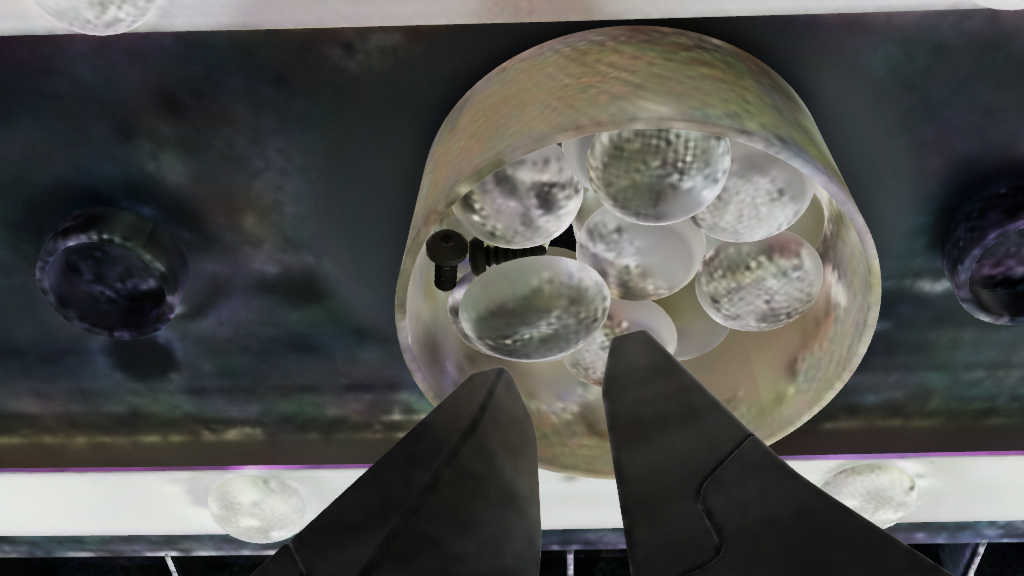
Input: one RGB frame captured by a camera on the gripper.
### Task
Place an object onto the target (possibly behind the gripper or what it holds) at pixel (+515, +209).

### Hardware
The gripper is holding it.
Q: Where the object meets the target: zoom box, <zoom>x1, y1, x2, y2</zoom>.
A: <zoom>370, 110, 680, 420</zoom>
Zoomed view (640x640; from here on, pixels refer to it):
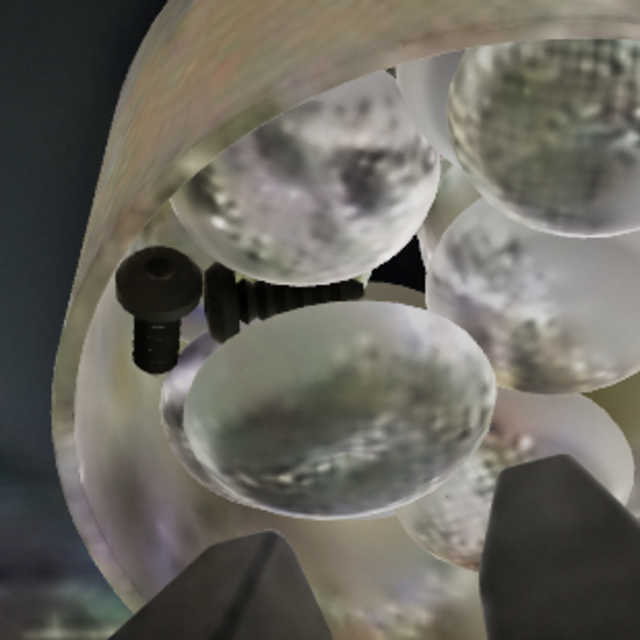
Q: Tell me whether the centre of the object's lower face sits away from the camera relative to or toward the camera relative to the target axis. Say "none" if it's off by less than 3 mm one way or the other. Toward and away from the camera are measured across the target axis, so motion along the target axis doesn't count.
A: none
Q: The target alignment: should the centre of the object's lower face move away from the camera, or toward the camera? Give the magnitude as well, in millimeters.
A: toward, 0.6 mm
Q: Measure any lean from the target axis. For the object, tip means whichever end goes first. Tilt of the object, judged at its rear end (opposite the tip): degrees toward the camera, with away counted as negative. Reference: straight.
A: -13°
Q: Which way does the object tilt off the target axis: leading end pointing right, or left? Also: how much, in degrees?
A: left, 7°
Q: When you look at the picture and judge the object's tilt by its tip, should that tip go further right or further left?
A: The tip should go further right.
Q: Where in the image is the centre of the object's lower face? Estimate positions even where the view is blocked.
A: (338, 394)
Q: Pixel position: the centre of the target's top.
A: (300, 205)
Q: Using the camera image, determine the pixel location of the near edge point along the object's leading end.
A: (345, 296)
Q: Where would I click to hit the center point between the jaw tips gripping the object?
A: (420, 544)
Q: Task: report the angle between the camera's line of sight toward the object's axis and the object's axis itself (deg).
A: 55°
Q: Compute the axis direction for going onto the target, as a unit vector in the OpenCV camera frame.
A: [0.02, -0.65, 0.76]
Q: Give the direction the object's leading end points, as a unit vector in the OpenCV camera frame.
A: [-0.10, -0.80, 0.59]
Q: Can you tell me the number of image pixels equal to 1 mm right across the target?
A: 18.0
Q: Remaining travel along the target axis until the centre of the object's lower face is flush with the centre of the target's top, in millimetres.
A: 15.3 mm
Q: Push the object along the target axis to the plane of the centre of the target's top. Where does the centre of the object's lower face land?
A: (338, 213)
